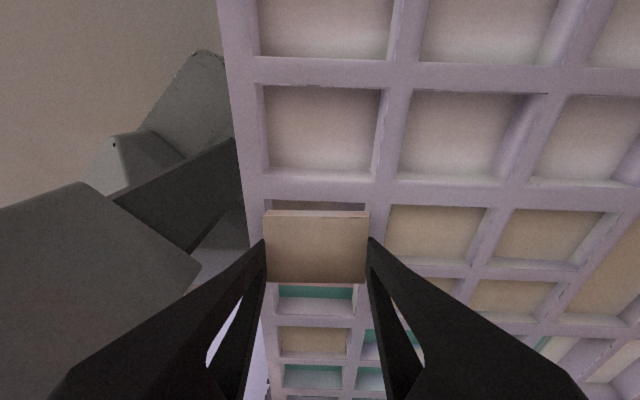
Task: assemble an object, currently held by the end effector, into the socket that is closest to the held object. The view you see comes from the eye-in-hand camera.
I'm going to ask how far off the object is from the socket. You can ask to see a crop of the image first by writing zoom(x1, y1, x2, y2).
zoom(220, 90, 430, 300)
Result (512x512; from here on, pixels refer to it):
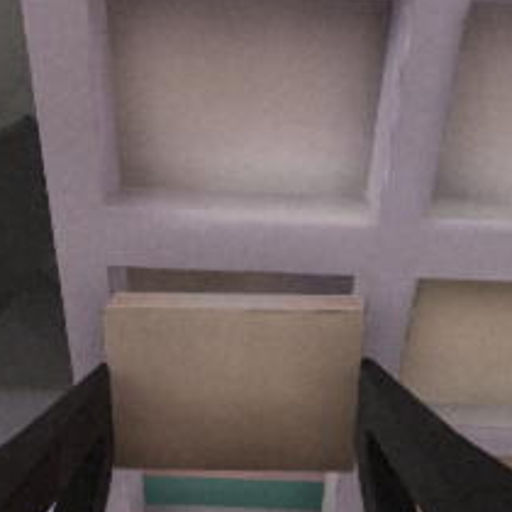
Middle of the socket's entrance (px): (237, 350)
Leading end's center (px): (235, 372)
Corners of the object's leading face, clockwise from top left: (115, 292), (356, 294), (346, 446), (124, 443)
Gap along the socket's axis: 5.0 mm
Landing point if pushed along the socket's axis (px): (236, 358)
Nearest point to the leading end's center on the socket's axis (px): (236, 363)
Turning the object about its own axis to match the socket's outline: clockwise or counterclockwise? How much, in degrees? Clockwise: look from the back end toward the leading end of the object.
Clockwise, 1.5°
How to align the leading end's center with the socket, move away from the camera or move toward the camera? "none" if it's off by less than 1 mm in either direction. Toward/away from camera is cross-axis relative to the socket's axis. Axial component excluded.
Toward
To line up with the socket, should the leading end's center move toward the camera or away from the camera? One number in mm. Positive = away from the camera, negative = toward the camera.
-2.5
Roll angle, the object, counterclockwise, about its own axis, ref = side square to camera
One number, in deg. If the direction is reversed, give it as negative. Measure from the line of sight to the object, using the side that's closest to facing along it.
2.9
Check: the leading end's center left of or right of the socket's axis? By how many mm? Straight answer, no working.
Left, 0.1 mm
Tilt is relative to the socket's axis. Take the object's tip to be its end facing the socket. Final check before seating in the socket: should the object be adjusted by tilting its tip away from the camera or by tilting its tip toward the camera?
It should be adjusted by tilting its tip 11.2° toward the camera.
